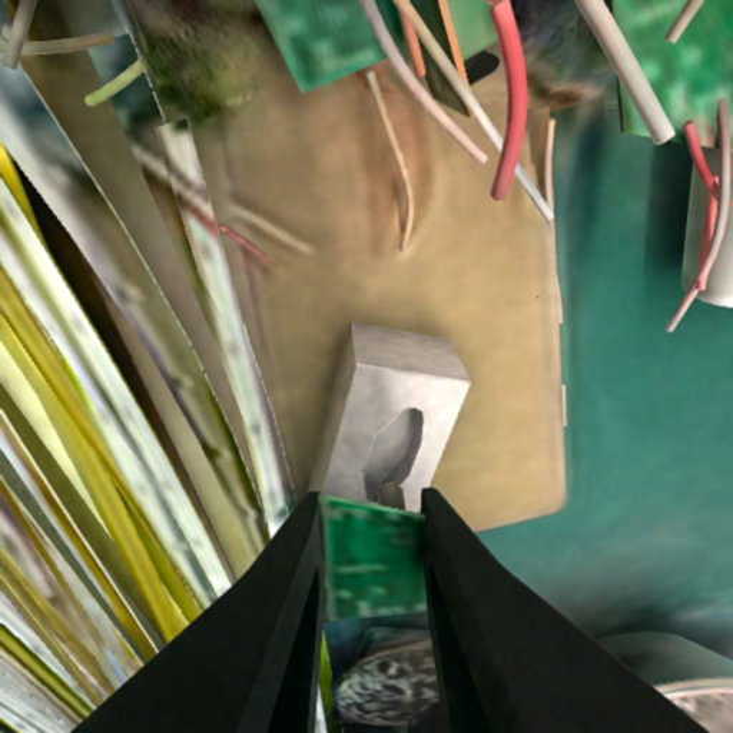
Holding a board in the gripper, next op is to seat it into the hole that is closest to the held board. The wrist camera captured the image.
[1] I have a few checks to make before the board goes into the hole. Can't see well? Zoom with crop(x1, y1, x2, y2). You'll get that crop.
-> crop(220, 360, 480, 620)
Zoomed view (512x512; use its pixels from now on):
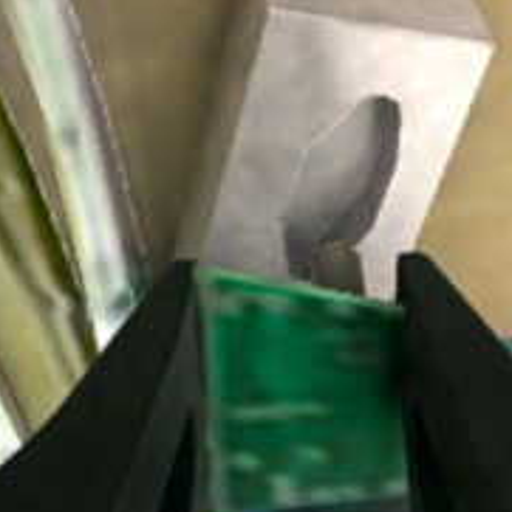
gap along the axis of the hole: 13.8 mm
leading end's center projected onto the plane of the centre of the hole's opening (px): (288, 245)
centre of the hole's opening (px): (337, 193)
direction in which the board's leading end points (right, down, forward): [-0.08, -0.50, 0.86]
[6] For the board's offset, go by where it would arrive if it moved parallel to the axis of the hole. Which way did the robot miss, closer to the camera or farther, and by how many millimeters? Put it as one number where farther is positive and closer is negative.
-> +7.5 mm
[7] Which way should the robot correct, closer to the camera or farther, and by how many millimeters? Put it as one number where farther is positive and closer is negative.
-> -7.5 mm
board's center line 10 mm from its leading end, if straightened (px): (308, 401)
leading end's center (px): (298, 329)
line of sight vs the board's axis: 48 degrees
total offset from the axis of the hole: 10.4 mm
